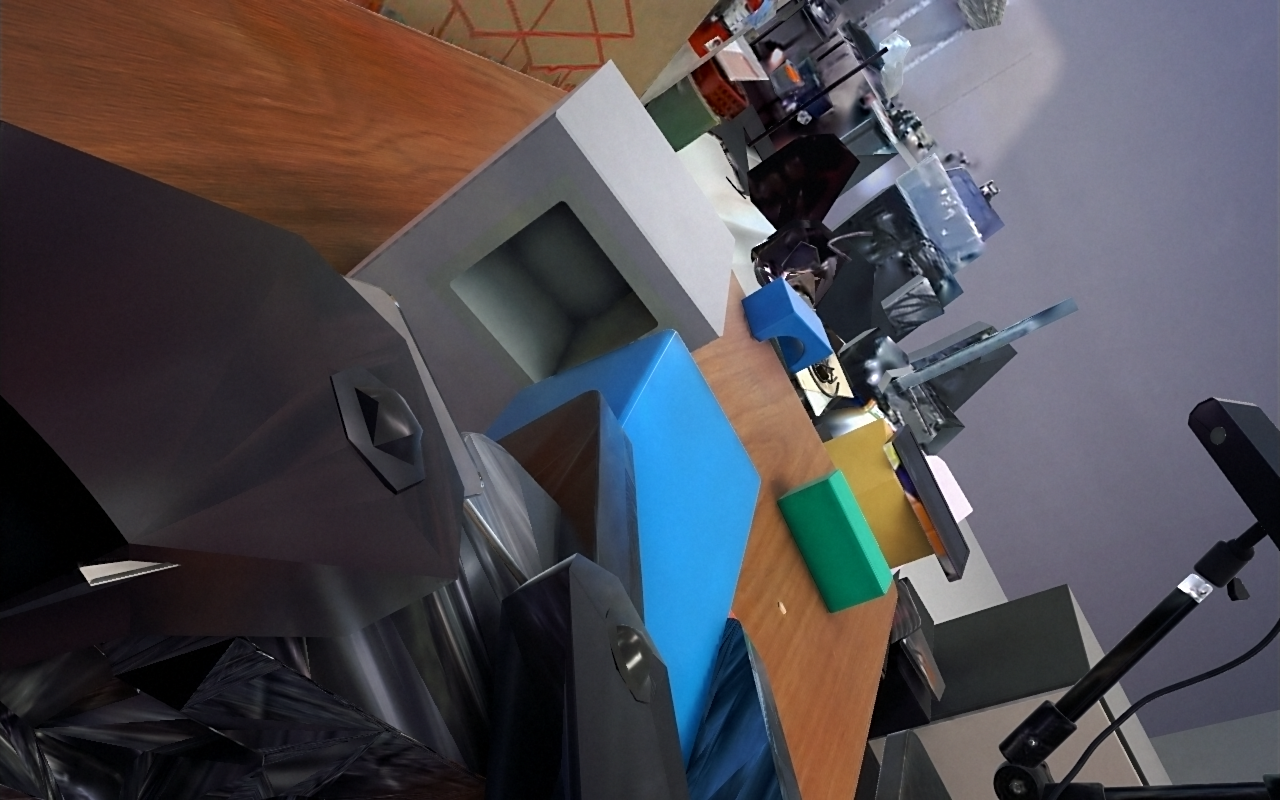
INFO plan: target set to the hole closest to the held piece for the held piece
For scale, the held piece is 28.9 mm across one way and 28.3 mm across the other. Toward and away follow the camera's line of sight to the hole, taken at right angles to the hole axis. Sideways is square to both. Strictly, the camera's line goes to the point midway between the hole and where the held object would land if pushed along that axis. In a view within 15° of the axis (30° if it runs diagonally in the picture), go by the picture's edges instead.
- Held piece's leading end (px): (639, 432)
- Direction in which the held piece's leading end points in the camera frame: [0.28, -0.52, 0.81]
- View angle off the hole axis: 30.1 deg
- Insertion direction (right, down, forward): [0.15, -0.54, 0.83]
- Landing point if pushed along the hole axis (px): (668, 325)
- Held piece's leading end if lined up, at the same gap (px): (496, 405)
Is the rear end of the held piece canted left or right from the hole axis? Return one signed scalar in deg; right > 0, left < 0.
-7.3
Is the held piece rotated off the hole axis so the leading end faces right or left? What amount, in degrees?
Right, 7.3 deg
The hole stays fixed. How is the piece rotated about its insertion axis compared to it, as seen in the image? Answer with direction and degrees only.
clockwise 5.8 degrees
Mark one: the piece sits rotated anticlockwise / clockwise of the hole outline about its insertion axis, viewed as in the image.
clockwise
